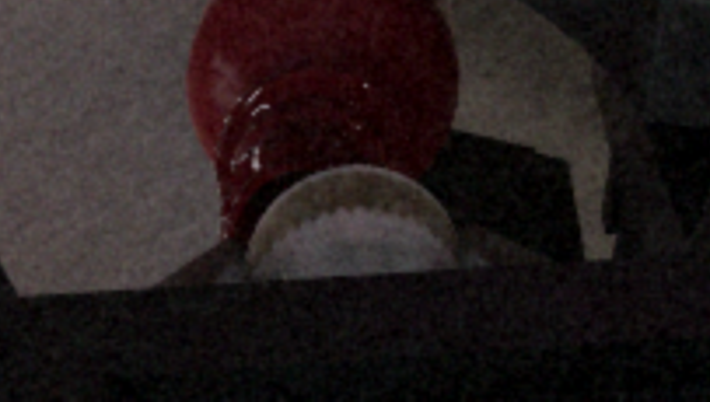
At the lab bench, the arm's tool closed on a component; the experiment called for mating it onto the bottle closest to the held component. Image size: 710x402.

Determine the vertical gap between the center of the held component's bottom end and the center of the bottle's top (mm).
12.0

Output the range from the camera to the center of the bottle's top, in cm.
18.4 cm

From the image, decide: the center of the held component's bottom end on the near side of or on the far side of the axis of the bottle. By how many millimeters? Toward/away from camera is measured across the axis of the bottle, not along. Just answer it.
3.8 mm to the near side

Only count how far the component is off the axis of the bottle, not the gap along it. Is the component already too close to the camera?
Yes

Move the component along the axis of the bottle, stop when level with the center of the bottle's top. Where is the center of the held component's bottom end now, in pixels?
[355, 216]

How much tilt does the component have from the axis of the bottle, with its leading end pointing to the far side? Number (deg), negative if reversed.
2

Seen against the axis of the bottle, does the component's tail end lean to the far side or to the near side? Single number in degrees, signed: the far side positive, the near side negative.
-2

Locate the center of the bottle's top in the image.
[306, 238]

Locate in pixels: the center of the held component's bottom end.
[353, 269]

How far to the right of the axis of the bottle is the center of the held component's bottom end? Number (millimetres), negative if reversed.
7.0

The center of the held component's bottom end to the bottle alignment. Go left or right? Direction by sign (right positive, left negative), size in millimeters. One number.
-7.0

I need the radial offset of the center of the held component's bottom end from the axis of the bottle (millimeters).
8.0
